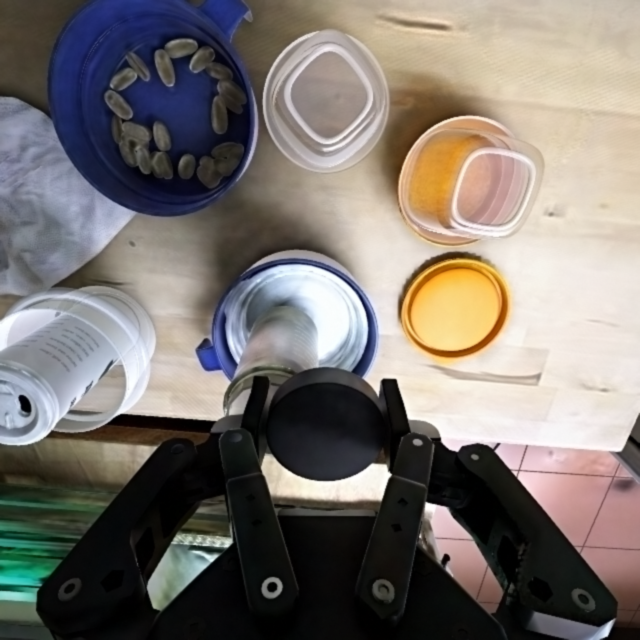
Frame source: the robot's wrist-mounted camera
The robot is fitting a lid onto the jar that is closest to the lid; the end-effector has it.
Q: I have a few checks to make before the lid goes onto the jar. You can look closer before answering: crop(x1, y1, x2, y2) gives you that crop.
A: crop(190, 270, 500, 580)
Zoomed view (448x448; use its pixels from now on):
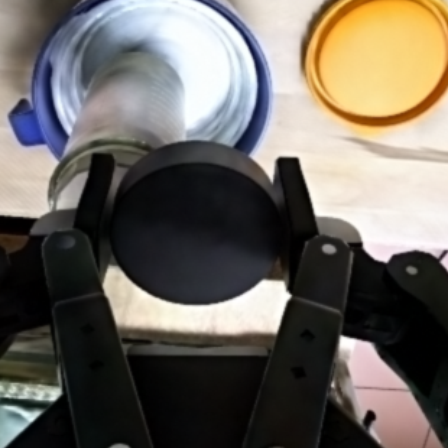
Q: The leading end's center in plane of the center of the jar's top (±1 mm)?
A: no
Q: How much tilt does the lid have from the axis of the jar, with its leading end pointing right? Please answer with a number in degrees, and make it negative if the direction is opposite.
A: +1
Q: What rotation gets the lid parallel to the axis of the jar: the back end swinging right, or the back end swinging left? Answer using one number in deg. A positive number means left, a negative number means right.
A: -1
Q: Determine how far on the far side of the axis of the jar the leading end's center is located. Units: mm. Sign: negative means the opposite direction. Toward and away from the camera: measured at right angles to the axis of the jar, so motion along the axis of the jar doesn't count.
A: -16.1
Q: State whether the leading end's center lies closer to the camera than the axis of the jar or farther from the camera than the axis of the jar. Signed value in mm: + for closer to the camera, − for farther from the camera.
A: +16.1
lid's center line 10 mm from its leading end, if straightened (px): (196, 233)
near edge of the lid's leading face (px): (204, 140)
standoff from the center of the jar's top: 16.7 mm
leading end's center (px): (195, 212)
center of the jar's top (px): (115, 218)
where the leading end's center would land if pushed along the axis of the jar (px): (194, 182)
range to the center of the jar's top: 20.9 cm
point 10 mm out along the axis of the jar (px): (111, 236)
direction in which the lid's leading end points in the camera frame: [0.01, -0.37, 0.93]
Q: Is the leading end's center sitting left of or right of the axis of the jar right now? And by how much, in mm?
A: 25.6 mm right
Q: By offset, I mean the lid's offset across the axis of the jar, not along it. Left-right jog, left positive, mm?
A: 25.6 mm
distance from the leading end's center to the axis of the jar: 30.2 mm
